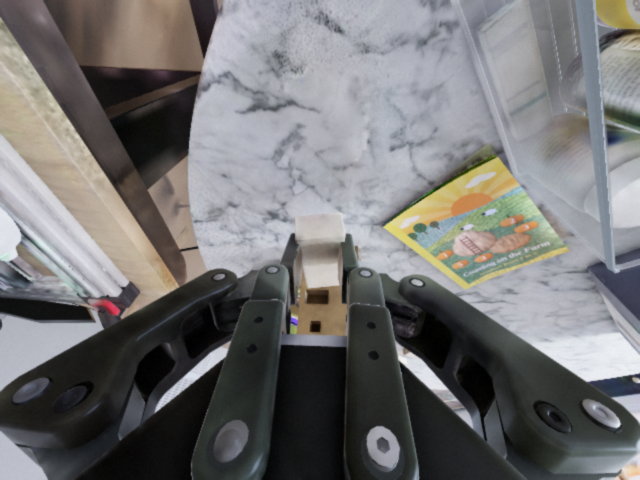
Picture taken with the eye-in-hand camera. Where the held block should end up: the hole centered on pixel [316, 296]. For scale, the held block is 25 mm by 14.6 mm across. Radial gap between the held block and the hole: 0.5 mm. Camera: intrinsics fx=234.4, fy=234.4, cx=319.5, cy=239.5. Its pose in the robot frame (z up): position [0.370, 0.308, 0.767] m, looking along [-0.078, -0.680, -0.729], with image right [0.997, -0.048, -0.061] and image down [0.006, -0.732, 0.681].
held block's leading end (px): (322, 278)
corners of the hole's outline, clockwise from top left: (305, 289), (328, 290), (328, 304), (304, 303)
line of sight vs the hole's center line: 16°
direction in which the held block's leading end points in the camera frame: [0.03, 0.49, 0.87]
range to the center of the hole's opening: 26.5 cm
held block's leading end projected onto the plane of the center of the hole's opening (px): (326, 303)
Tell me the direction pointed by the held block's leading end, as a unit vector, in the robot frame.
[-0.03, -0.95, -0.30]
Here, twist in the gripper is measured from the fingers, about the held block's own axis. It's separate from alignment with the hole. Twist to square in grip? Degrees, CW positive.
+7°
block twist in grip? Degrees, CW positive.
-7°
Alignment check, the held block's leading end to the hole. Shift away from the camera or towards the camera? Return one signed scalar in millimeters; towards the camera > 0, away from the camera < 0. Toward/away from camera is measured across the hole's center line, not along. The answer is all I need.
-10.0
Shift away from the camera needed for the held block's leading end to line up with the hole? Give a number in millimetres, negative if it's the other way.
10.0
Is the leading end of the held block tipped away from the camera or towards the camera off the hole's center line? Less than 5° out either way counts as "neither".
neither
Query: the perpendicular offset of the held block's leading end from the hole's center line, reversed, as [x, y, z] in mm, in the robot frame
[-11.3, 2.2, -7.0]
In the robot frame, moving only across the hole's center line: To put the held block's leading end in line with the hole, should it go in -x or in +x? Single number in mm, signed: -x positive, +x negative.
11.3
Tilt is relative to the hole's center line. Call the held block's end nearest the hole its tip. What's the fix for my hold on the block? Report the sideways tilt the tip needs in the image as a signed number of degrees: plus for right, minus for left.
2°
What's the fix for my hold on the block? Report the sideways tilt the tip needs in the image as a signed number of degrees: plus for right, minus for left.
2°
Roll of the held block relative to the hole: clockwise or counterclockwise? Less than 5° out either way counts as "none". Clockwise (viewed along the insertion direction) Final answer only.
counterclockwise
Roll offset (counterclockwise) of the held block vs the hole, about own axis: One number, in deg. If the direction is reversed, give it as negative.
8
